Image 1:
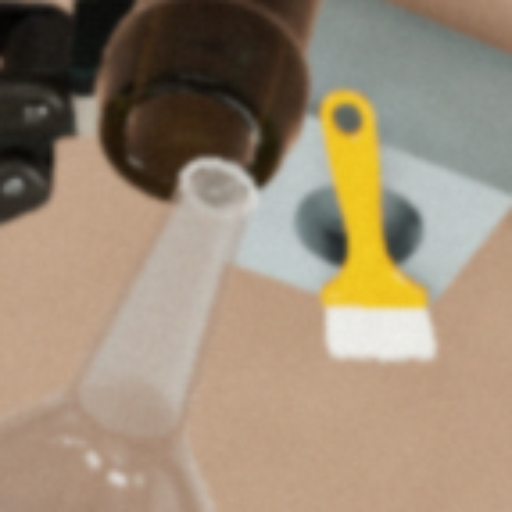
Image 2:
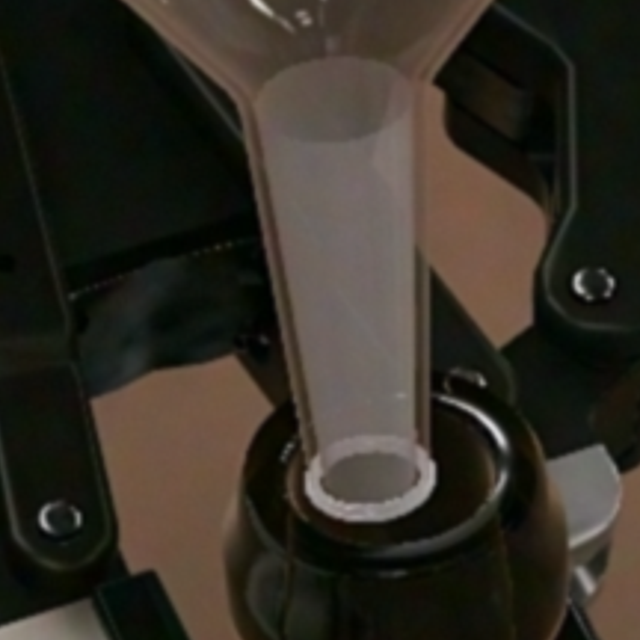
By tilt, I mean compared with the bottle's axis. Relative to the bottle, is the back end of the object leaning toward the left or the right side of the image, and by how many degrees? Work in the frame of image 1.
Toward the left side, 8 degrees
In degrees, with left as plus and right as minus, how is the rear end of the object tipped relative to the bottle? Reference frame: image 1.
+8°
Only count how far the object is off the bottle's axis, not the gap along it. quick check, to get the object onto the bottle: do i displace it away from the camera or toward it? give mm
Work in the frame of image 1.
toward the camera, 2.9 mm
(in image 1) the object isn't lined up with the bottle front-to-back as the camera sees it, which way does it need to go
forward, toward the camera
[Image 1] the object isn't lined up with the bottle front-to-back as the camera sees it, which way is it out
back, away from the camera
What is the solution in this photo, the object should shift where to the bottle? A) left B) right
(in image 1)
A
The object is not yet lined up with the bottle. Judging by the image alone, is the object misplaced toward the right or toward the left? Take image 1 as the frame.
Toward the right
